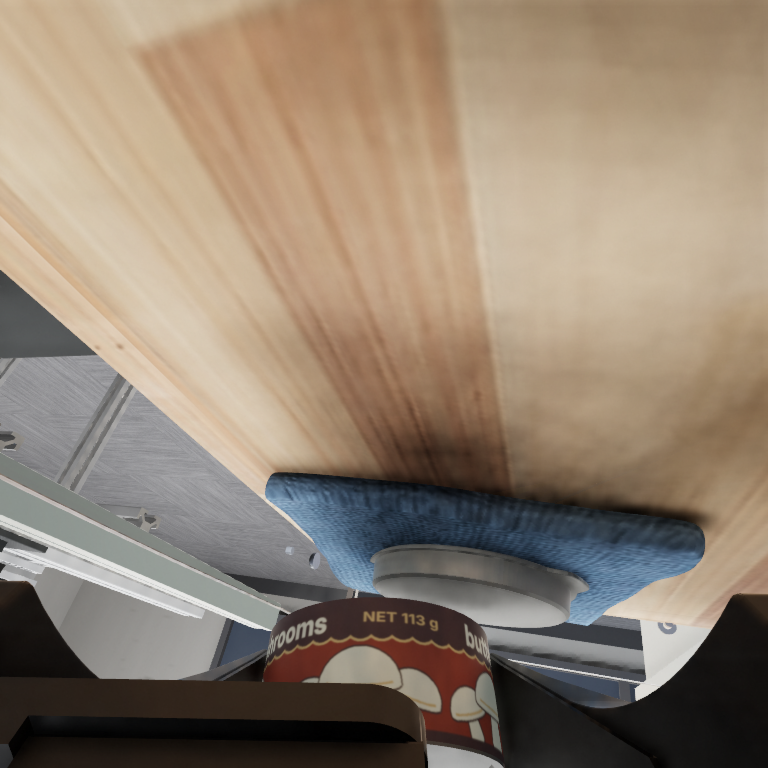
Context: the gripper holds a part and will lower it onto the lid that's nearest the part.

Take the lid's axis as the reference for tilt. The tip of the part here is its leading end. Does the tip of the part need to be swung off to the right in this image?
Yes.
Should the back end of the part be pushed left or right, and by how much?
Left, 10°
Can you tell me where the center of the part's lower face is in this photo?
(378,645)
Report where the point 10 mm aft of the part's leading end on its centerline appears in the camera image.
(377,683)
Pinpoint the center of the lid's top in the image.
(466,604)
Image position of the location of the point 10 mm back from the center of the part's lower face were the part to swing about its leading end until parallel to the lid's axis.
(372,684)
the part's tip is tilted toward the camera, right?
no
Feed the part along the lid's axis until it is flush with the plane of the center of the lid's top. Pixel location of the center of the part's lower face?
(388,587)
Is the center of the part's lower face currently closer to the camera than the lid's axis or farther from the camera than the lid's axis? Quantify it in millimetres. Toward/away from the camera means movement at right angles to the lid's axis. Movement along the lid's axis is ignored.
4.7 mm closer
